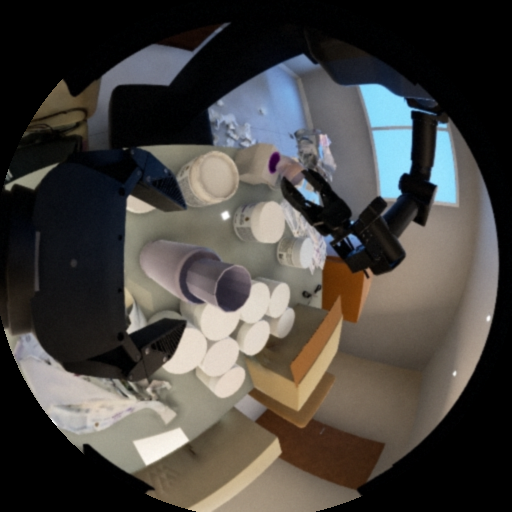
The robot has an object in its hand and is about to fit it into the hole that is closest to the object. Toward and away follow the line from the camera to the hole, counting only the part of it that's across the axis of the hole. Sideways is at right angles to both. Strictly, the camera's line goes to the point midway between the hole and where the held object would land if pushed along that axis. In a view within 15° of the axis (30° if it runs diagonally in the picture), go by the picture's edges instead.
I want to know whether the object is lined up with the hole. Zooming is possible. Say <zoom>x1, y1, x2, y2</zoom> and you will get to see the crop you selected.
<zoom>230, 130, 330, 230</zoom>
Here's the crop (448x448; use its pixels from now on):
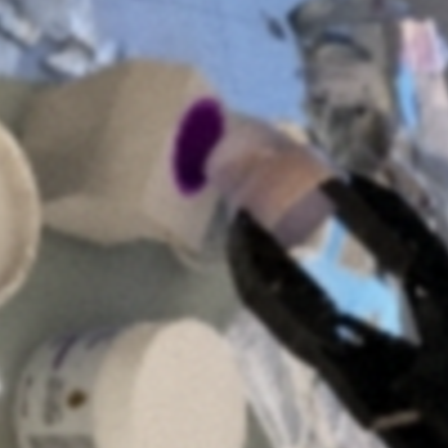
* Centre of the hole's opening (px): [199, 146]
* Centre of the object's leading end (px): [234, 148]
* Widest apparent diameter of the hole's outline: 84 px
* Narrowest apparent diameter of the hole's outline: 40 px
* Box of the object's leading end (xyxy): [202, 116, 266, 178]
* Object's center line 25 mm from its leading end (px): [266, 177]
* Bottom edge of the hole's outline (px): [189, 188]
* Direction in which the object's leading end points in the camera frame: [-0.61, -0.78, 0.14]
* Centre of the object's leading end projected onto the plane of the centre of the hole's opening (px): [204, 140]
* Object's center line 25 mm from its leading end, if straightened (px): [277, 158]
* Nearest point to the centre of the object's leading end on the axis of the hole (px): [230, 154]
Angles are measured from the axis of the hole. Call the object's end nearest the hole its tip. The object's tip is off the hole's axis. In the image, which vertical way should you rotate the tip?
Down
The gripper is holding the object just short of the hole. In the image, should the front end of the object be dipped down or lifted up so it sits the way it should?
down
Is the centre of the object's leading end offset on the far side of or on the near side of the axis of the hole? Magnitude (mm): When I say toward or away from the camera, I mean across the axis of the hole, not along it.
Unclear from this view: somewhere between 13.0 mm to the near side and 10.0 mm to the far side. A closer look or another angle would help.
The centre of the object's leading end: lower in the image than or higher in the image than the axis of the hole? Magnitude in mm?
Can't tell exactly from this view: somewhere between 13.0 mm higher and 2.0 mm higher. A closer look or another angle would help.
